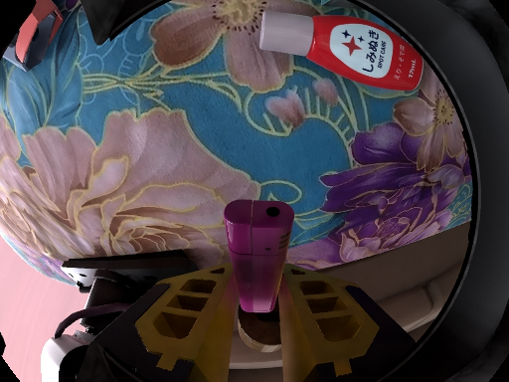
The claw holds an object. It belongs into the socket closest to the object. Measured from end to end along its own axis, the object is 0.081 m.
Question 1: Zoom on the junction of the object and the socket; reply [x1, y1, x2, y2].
[200, 230, 310, 340]
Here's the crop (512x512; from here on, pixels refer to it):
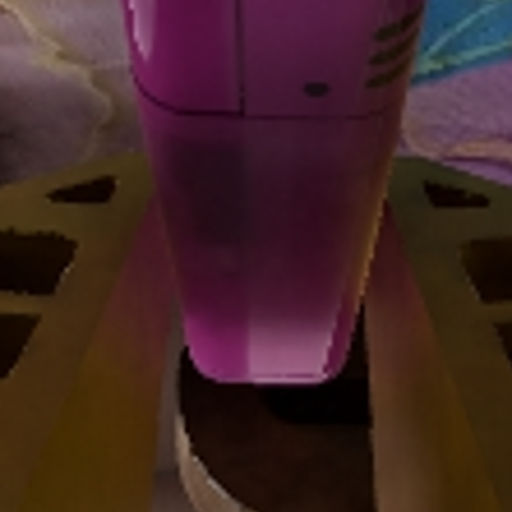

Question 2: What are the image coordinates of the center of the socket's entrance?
(336,387)

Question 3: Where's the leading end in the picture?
(268,348)

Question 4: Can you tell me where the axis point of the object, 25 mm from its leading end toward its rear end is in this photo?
(269,276)

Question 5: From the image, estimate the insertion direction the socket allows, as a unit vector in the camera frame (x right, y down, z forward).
[-0.06, 0.78, 0.62]

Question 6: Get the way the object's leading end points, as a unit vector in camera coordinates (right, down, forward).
[0.01, 0.76, 0.65]

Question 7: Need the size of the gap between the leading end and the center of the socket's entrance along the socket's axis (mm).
9.9

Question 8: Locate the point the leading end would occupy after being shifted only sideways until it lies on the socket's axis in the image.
(346,364)

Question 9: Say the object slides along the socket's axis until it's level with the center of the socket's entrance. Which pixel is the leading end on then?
(263,372)

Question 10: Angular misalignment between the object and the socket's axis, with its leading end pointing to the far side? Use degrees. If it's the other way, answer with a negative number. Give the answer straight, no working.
3

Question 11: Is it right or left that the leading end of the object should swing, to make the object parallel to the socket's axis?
left

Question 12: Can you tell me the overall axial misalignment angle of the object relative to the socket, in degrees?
4
